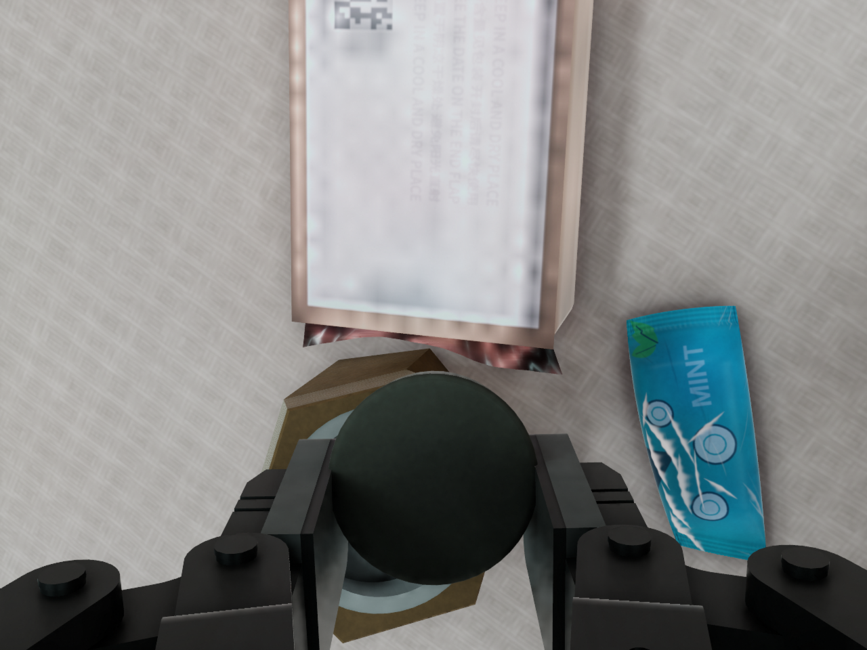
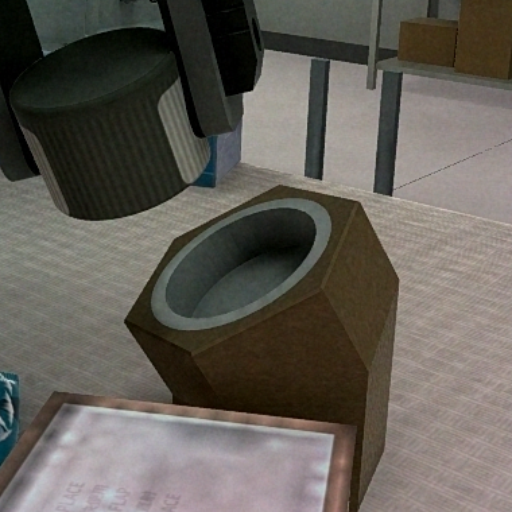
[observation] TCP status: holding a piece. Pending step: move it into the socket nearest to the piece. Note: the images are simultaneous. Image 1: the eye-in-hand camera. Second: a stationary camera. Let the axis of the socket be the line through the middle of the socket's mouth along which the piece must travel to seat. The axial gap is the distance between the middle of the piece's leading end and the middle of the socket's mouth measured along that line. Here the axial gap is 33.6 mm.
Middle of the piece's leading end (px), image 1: [434, 462]
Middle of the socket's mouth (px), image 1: [383, 509]
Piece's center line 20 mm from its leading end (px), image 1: [433, 477]
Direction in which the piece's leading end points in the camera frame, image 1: [0.01, 0.03, 1.00]
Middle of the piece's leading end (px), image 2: [133, 174]
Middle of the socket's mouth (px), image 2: [239, 260]
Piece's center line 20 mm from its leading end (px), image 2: [96, 79]
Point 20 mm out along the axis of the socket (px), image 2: [195, 185]
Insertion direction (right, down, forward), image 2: [0.44, 0.79, 0.43]
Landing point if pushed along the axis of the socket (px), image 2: [216, 308]
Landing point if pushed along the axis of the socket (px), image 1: [403, 436]

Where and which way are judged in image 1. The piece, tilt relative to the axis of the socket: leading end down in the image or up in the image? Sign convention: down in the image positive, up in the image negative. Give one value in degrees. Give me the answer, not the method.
2

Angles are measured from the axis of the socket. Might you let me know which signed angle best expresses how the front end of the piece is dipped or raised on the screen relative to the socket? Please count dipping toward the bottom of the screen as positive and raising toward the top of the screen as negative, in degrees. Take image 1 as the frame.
+2°

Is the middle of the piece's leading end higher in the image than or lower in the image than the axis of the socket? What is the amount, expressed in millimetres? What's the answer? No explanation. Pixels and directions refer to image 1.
Higher, 14.6 mm

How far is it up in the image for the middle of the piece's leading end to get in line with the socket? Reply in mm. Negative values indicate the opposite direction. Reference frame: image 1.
-14.6

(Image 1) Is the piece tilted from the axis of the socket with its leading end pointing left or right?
Right

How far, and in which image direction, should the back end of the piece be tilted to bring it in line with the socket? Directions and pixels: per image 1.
11° to the right

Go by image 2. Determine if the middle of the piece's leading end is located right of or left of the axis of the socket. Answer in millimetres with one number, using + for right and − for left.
-9.2

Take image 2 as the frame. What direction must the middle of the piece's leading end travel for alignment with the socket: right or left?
Right

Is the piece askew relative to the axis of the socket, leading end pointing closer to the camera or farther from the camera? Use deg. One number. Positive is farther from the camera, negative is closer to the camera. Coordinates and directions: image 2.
7
